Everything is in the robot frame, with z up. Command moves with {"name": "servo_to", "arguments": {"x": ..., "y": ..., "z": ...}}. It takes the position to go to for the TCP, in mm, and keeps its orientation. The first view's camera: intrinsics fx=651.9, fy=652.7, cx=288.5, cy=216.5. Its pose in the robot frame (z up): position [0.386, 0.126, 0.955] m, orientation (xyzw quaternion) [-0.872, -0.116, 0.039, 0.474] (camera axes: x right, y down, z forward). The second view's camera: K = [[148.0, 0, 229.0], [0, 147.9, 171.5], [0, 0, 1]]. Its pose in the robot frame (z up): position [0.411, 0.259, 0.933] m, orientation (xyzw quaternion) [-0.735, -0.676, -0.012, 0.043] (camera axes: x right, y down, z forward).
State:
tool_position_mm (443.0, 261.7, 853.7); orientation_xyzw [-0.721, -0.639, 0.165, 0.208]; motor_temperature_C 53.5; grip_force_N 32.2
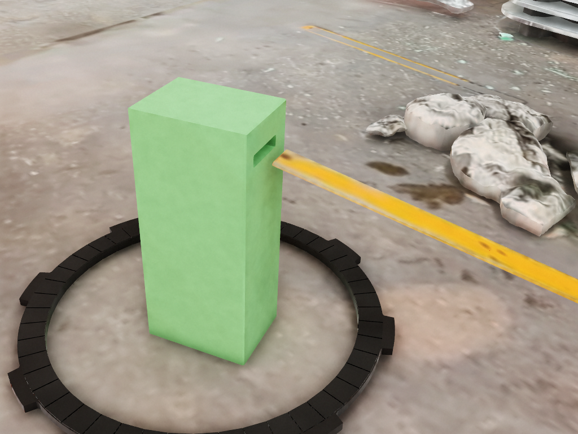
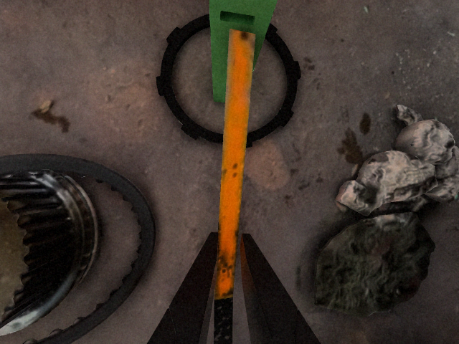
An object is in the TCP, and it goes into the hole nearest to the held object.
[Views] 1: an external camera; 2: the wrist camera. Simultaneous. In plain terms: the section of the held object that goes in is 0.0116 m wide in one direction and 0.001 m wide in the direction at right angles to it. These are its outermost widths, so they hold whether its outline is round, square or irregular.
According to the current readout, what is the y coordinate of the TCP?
261.7
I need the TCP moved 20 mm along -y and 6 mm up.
{"name": "servo_to", "arguments": {"x": 443.0, "y": 241.7, "z": 859.7}}
